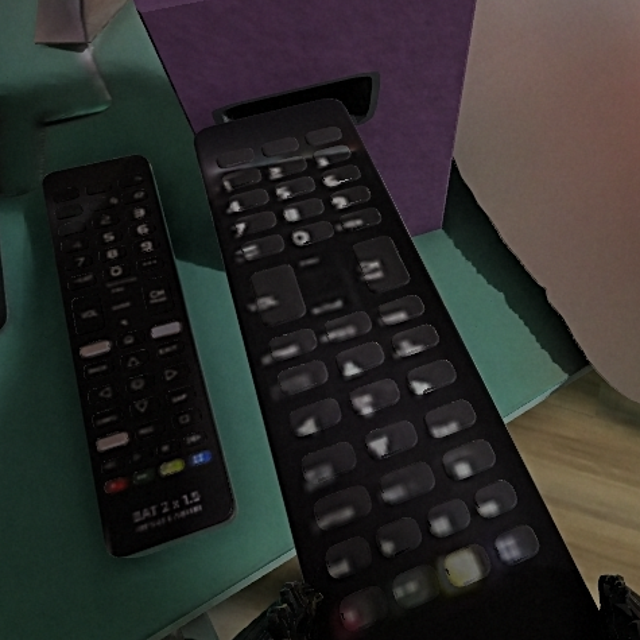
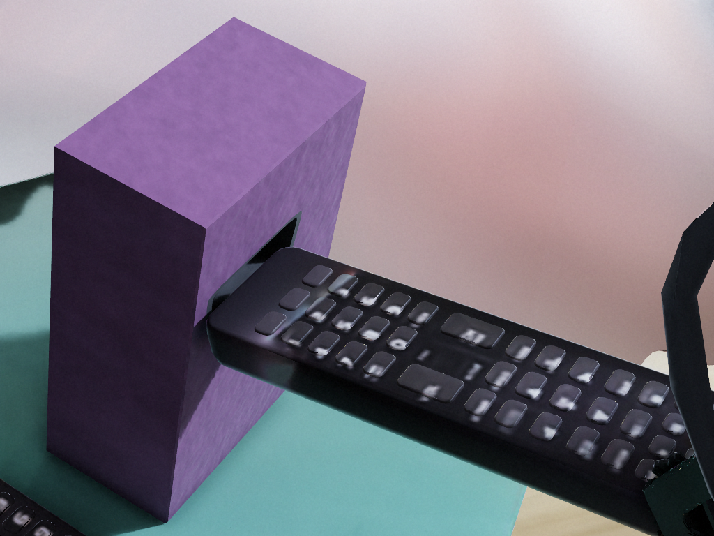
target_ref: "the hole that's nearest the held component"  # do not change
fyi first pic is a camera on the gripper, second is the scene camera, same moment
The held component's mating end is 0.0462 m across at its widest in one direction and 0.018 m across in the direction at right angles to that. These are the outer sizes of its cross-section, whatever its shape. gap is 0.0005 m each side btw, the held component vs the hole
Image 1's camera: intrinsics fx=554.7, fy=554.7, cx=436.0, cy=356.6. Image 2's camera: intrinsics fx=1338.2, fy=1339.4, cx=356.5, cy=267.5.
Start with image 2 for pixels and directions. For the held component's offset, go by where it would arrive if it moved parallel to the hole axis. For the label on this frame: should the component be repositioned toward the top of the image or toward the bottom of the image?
Top
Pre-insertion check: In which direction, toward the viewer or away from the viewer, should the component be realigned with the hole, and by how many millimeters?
Away from the viewer, 7 mm
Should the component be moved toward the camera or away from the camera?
away from the camera
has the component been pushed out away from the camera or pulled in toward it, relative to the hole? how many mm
pulled in toward the camera, 7 mm
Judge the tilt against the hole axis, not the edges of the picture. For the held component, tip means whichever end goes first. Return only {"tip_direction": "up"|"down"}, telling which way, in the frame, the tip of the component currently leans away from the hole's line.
{"tip_direction": "down"}
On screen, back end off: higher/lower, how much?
Higher, 7.6°
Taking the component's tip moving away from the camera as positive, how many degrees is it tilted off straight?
9.9°
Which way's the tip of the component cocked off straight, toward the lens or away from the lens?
Away
